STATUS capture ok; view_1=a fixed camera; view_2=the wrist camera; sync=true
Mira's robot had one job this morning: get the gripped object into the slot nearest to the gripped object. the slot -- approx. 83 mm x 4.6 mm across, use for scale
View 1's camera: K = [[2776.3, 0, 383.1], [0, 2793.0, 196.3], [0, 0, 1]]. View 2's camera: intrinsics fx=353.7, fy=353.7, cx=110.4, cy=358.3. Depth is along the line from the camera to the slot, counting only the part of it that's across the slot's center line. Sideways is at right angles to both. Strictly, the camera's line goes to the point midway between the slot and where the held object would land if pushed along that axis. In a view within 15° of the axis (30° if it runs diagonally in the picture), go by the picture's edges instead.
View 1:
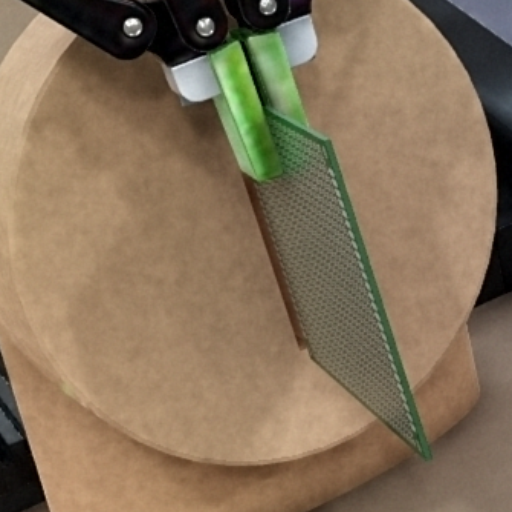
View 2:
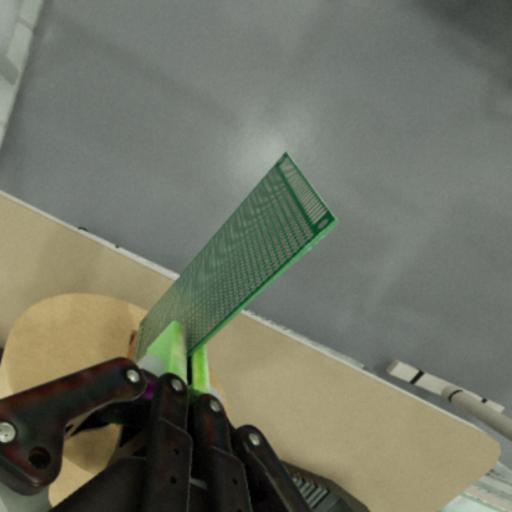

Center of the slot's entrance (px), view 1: (261, 210)
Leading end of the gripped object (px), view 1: (269, 222)
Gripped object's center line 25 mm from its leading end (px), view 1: (289, 237)
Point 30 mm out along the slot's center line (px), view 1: (299, 224)
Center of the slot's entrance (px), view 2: (127, 371)
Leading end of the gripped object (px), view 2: (133, 363)
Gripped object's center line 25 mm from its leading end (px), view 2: (157, 337)
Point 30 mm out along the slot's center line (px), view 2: (151, 336)
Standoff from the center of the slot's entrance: 5.3 mm
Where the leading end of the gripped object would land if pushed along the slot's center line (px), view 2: (129, 368)
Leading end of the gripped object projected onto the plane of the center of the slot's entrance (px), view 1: (262, 220)
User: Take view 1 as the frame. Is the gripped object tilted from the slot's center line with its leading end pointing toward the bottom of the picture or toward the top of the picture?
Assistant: Up
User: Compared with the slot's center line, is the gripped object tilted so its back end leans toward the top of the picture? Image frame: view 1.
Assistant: No
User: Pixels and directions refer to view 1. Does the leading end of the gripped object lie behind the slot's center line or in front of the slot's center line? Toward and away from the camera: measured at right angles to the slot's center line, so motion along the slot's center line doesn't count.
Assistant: Behind
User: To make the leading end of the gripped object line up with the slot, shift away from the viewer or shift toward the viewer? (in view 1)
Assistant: Toward
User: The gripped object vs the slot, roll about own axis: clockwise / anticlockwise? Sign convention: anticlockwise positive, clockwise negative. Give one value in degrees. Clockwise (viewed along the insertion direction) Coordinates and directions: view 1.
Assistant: -1
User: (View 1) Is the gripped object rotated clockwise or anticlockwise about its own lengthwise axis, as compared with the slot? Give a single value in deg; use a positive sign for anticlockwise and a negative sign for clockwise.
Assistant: -1
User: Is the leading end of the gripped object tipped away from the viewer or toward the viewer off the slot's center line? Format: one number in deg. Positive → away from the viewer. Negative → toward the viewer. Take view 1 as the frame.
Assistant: 7
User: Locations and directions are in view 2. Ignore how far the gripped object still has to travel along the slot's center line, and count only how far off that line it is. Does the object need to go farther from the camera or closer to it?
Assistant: Closer to the camera, by 2.8 mm.
